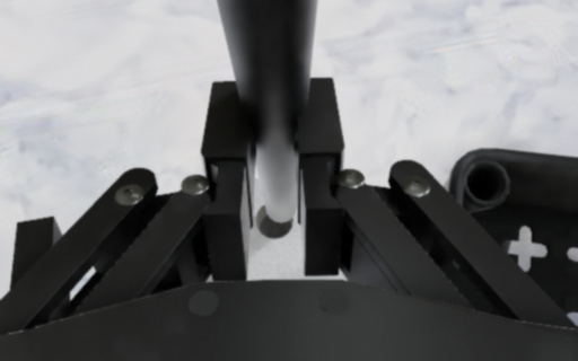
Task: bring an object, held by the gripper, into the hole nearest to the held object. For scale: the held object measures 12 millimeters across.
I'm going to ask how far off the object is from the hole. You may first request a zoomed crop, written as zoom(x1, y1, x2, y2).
zoom(210, 170, 330, 290)
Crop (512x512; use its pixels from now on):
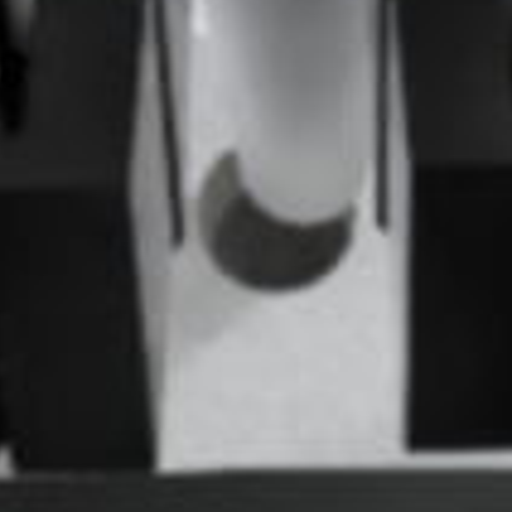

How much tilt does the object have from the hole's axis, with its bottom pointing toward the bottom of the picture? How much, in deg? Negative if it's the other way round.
0

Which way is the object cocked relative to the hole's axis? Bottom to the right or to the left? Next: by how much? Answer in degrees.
0 degrees
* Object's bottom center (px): (304, 160)
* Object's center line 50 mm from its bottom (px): (298, 57)
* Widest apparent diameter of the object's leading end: 132 px
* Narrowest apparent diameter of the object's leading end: 128 px
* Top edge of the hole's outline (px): (276, 132)
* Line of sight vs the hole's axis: 7 degrees
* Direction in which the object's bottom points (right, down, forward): [0.00, 0.20, 0.98]

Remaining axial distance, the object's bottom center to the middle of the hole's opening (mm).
Hard to tell when looking along the axis: about 0 to 20 mm. A look from the side would help.
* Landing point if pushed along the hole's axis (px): (305, 180)
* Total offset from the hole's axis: 4.2 mm
